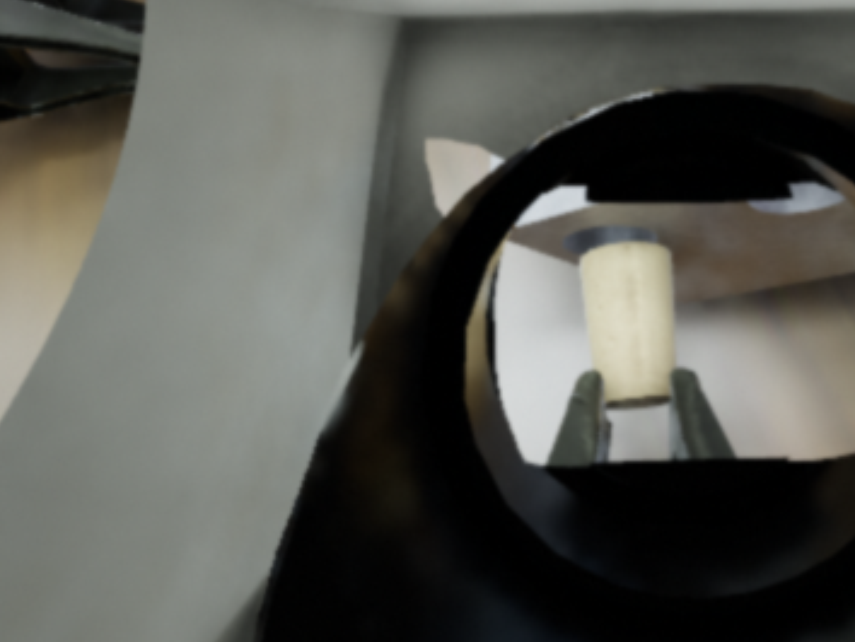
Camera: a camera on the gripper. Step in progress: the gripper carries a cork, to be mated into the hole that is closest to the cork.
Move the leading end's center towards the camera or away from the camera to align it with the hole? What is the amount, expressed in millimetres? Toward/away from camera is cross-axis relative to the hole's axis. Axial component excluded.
2 mm towards
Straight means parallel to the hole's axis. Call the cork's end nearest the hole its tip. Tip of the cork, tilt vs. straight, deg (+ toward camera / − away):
-4°
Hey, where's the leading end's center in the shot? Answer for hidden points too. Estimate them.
(625, 258)
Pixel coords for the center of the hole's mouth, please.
(609, 241)
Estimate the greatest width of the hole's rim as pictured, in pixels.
96
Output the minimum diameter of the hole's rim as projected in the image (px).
30
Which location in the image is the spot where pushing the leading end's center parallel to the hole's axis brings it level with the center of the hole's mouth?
(624, 243)
